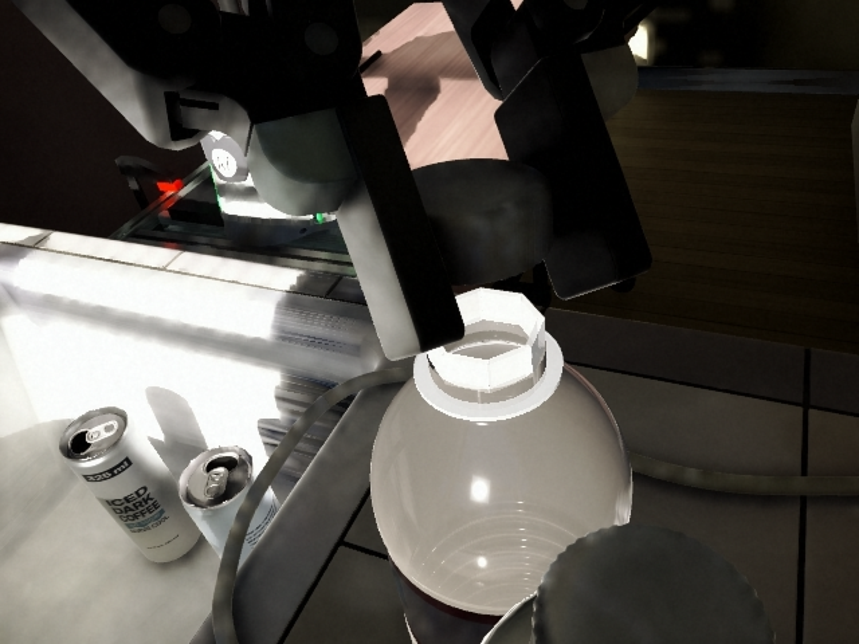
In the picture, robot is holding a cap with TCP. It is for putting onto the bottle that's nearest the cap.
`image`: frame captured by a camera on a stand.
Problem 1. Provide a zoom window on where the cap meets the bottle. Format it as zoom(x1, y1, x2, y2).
zoom(290, 80, 700, 490)
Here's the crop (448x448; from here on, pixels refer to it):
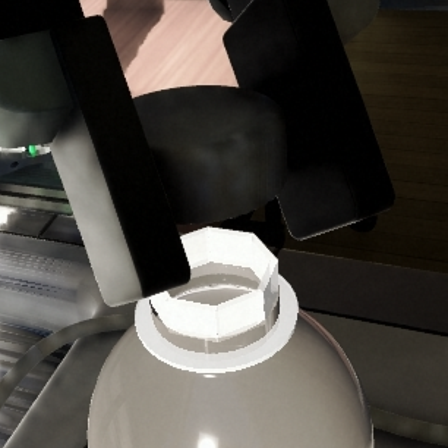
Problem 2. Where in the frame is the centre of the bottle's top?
(211, 265)
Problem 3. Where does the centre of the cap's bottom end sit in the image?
(193, 181)
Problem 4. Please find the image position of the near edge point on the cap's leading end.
(198, 225)
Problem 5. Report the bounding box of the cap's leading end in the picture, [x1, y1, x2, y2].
[102, 143, 287, 226]
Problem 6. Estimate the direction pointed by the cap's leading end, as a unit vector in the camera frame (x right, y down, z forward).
[0.10, 0.85, 0.52]
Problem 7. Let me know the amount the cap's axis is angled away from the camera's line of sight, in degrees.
64
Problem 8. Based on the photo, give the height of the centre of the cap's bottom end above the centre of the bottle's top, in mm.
22.7
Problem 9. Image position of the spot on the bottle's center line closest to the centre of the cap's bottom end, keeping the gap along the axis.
(200, 161)
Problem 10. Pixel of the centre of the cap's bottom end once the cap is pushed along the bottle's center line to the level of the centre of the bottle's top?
(205, 286)
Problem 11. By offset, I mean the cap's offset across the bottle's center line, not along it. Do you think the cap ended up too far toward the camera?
Yes
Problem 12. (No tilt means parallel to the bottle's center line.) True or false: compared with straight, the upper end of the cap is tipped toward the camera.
False
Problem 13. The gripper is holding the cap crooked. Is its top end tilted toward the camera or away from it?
away
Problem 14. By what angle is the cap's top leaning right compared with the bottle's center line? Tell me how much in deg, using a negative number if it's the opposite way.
1
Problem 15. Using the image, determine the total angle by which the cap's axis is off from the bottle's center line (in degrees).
7
